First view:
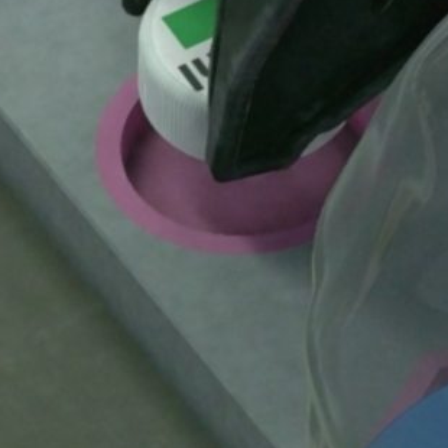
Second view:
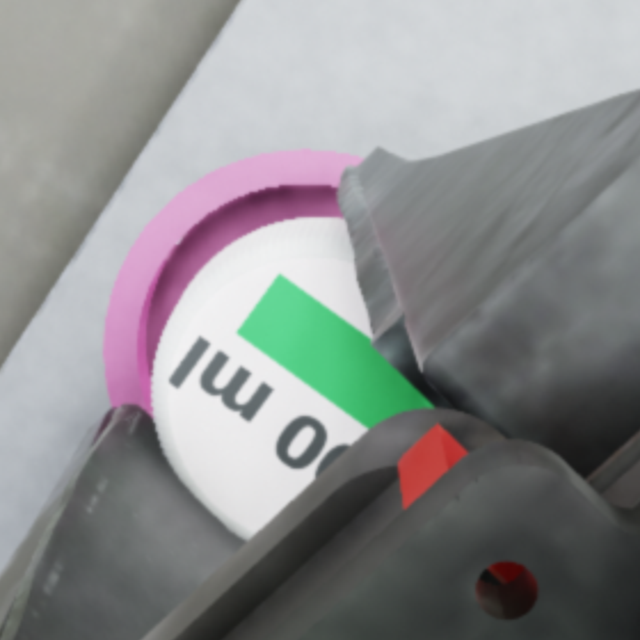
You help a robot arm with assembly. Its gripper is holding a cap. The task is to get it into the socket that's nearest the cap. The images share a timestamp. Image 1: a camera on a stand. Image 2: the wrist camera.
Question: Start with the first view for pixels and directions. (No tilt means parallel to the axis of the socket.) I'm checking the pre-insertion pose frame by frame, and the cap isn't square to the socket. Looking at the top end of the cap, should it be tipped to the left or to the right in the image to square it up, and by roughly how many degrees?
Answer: To the left, about 2°
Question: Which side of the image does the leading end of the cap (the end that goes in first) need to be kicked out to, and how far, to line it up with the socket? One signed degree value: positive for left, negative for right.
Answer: -2°
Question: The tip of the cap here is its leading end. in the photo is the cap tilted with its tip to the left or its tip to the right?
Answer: left
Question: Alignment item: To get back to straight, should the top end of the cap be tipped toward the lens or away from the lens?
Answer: The top end should be tipped 3° away from the lens.
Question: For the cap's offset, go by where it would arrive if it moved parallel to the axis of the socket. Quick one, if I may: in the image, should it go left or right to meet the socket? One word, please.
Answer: left
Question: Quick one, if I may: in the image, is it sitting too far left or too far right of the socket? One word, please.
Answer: right
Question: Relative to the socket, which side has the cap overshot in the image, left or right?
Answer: Right
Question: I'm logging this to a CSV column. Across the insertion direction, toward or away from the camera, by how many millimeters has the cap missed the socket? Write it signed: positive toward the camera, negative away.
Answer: -2
